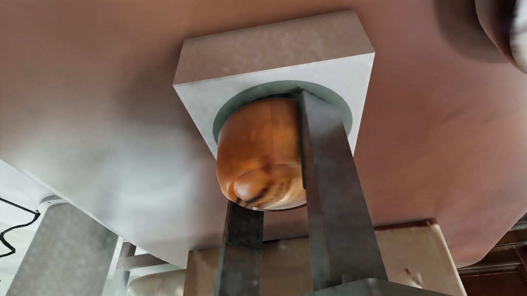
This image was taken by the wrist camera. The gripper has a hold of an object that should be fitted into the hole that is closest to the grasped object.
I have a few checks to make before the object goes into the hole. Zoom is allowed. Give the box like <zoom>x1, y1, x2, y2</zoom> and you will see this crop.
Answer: <zoom>170, 50, 390, 270</zoom>
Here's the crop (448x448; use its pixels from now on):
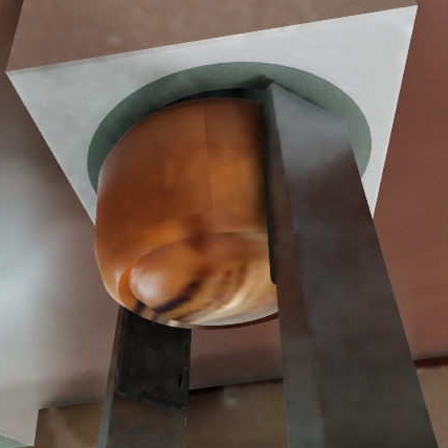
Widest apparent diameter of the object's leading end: 211 px
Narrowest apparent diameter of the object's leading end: 134 px
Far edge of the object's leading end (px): (218, 230)
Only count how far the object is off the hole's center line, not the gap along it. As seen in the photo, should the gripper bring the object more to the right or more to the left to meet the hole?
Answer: It should bring it more to the right.
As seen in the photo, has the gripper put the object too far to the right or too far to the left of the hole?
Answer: It has put it too far to the left.
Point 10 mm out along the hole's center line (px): (231, 199)
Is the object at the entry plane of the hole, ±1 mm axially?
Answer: Yes
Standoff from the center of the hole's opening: 0.5 mm
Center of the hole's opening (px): (228, 172)
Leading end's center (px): (211, 173)
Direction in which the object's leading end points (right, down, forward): [-0.05, -0.80, 0.59]
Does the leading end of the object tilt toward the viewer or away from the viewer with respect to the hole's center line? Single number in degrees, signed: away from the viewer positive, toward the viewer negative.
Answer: 0
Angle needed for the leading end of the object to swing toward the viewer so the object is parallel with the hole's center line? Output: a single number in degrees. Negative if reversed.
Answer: 0
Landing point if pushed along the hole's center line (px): (211, 172)
